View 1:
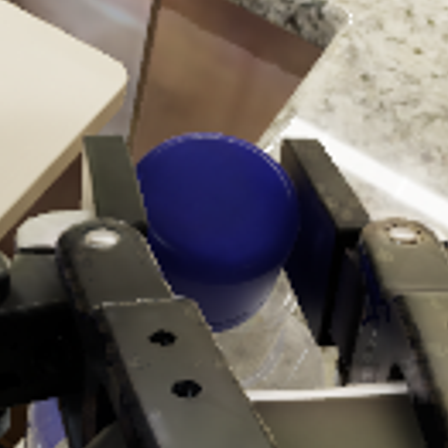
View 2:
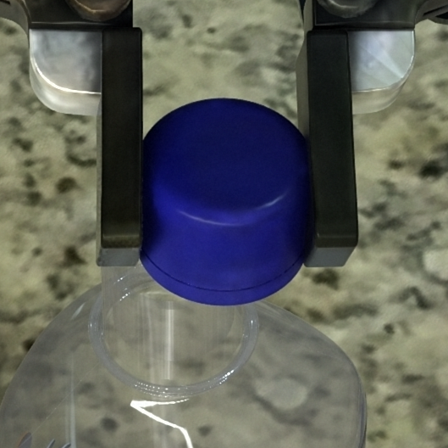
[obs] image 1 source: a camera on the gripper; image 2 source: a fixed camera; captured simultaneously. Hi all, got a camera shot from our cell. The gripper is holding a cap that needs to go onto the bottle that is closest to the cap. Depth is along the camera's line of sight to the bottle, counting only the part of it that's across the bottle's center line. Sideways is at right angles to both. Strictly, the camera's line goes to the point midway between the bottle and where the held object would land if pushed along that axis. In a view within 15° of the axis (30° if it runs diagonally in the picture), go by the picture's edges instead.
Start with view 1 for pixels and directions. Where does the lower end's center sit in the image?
(195, 262)
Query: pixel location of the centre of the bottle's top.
(236, 274)
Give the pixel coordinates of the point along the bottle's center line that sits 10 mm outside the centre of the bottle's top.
(248, 245)
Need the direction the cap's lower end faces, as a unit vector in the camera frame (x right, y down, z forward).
[-0.03, 0.64, 0.77]
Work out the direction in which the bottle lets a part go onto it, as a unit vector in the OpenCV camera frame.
[-0.06, 0.67, 0.74]
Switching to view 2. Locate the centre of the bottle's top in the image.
(172, 252)
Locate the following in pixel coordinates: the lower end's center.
(221, 240)
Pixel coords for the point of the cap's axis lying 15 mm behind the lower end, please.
(224, 182)
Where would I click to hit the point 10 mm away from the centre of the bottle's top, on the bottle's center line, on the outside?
(173, 215)
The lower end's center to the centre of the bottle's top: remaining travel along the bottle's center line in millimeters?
3 mm
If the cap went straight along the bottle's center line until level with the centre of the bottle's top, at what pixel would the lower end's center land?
(221, 253)
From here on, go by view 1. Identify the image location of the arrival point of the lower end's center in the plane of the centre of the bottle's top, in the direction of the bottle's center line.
(192, 272)
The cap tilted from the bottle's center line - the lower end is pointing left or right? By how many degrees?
0.5° right
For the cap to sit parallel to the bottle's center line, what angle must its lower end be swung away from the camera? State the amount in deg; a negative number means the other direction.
-2.4
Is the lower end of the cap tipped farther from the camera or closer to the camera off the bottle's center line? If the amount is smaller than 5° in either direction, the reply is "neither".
neither
